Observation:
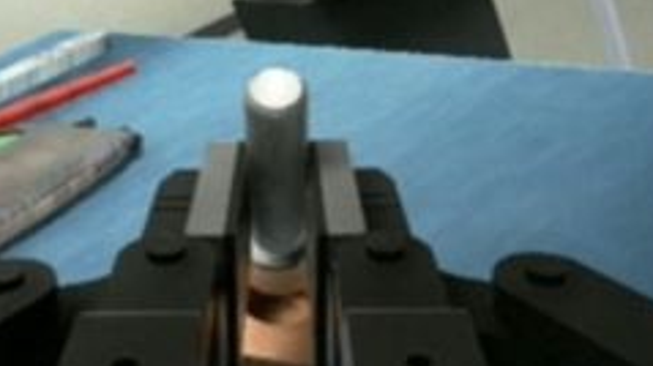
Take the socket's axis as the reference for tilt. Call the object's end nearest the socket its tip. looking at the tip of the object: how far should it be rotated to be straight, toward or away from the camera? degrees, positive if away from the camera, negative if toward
-12°

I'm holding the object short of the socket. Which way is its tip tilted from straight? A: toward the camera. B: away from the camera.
B

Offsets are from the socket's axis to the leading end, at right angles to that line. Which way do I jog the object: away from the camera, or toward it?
toward
